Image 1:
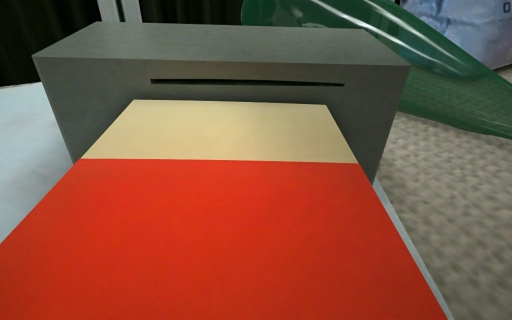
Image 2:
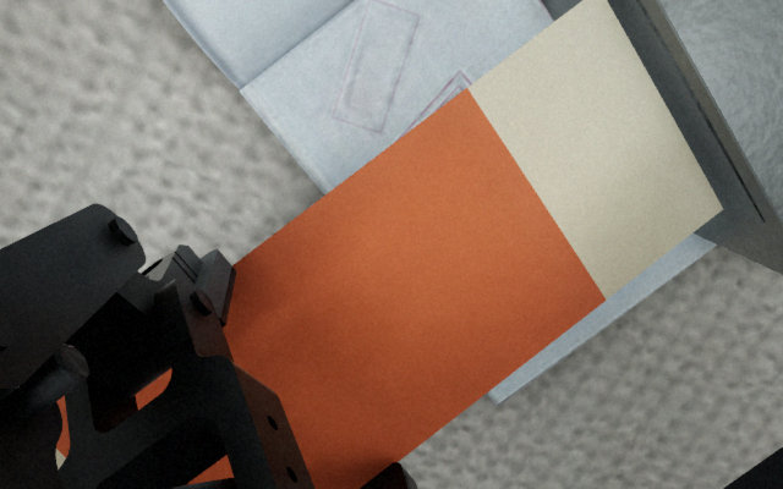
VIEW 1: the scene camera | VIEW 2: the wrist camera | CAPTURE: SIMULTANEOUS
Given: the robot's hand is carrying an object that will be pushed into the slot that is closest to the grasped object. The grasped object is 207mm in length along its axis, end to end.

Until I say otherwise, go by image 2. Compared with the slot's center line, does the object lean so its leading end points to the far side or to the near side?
Far side
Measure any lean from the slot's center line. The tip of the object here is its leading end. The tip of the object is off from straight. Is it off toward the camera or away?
away
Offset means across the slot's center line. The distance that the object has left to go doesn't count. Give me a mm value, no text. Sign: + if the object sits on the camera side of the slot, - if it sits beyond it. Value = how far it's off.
-2.8
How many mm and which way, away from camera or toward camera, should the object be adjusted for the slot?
2.8 mm toward the camera.
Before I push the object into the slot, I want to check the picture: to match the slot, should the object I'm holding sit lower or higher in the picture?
lower
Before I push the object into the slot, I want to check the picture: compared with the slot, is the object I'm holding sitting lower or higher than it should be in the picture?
higher
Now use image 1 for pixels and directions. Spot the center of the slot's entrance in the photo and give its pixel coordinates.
x=248, y=82
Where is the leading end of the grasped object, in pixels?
x=230, y=102
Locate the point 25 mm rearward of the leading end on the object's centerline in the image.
x=225, y=133
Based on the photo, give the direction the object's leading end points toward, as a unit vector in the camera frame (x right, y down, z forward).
[-0.01, -0.52, 0.86]
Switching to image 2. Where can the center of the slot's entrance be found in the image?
x=704, y=115
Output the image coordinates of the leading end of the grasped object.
x=665, y=104
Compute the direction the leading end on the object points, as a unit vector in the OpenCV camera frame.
[0.79, -0.61, 0.02]
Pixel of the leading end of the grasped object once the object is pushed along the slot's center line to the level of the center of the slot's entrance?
x=680, y=93
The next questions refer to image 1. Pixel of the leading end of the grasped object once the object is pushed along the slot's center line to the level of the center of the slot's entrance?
x=231, y=97
